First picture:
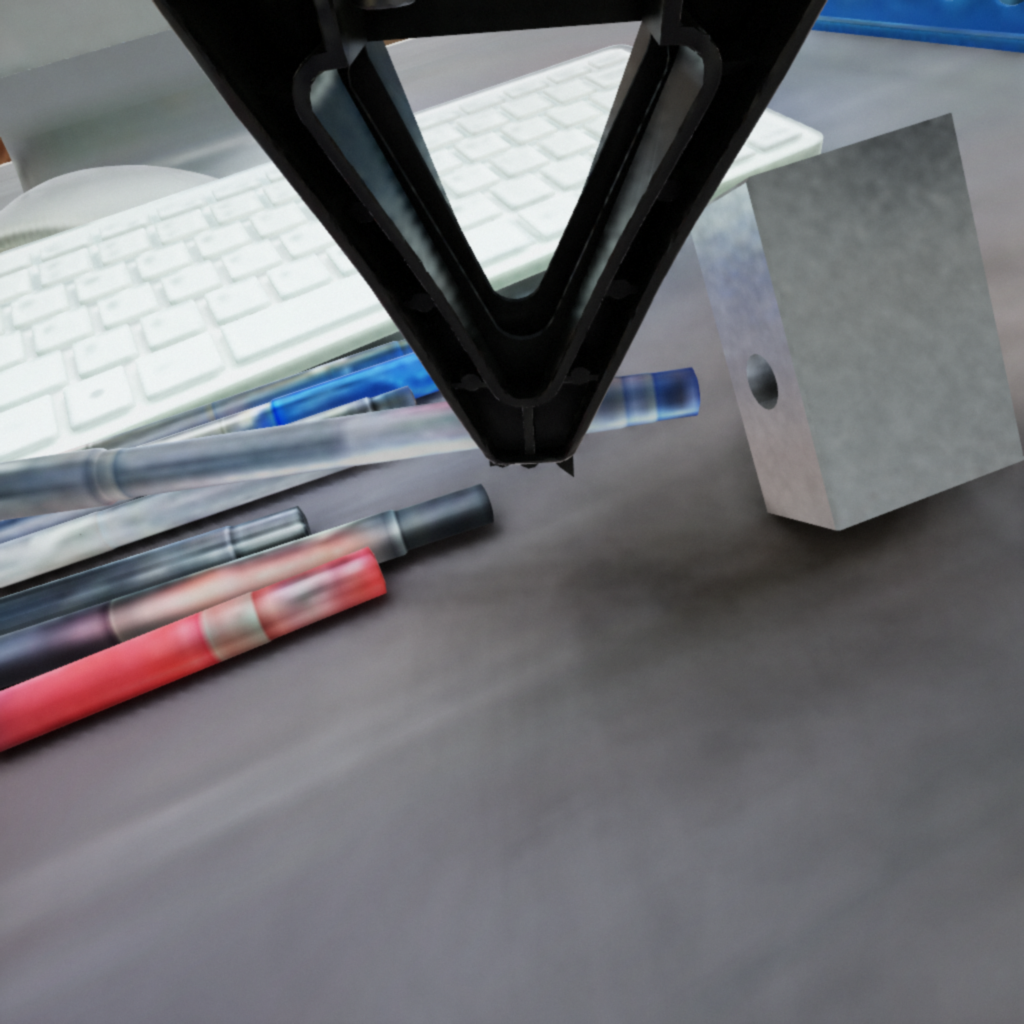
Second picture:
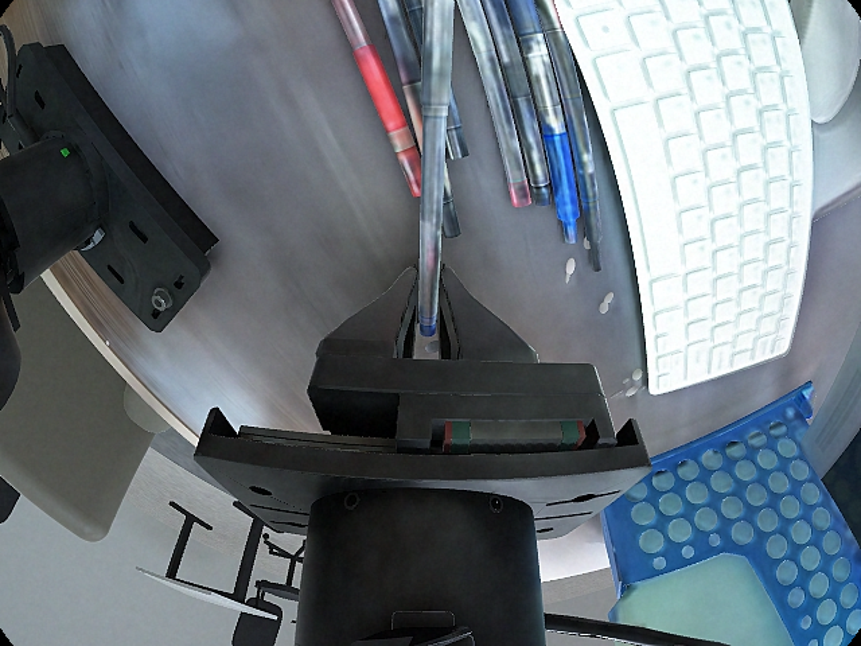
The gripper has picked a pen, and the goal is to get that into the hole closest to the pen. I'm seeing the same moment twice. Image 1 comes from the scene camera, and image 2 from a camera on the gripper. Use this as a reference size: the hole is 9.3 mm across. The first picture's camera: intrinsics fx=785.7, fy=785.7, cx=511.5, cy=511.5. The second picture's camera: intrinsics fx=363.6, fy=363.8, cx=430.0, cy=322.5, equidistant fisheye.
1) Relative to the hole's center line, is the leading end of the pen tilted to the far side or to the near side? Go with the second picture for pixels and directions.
far side
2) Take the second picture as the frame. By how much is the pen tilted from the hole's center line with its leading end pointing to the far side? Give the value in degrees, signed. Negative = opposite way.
5
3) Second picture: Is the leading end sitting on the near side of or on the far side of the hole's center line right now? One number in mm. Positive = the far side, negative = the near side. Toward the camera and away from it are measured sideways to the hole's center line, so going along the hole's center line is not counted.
-2.5
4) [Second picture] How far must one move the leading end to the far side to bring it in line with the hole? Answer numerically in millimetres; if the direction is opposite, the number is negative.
2.5
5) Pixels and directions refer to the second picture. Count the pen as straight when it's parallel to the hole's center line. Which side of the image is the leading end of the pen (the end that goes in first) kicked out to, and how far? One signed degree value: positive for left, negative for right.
18°
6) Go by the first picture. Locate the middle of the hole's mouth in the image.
(761,382)
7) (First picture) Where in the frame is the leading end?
(697,391)
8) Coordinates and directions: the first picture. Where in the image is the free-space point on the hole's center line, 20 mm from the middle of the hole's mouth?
(648,422)
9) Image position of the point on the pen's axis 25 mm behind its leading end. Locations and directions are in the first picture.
(539,413)
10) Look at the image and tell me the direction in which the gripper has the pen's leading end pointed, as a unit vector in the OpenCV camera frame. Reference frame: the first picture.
[0.98, -0.13, -0.12]
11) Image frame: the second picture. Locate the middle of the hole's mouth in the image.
(434,346)
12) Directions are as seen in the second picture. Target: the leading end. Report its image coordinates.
(427,332)
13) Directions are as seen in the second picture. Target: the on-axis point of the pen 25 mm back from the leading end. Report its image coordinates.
(428,286)
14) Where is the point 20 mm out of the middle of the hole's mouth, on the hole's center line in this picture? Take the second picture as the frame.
(422,314)
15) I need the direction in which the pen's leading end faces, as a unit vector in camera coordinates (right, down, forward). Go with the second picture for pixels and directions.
[-0.03, 0.79, 0.61]
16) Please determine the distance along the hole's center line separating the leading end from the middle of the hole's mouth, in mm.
11.4
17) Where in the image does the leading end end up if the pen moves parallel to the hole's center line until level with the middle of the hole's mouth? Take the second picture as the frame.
(434,350)
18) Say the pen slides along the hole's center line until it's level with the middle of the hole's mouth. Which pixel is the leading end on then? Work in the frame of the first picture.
(762,368)
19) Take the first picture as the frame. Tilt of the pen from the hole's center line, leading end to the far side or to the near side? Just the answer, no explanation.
near side
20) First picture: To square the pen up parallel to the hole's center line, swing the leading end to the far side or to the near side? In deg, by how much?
14° to the far side
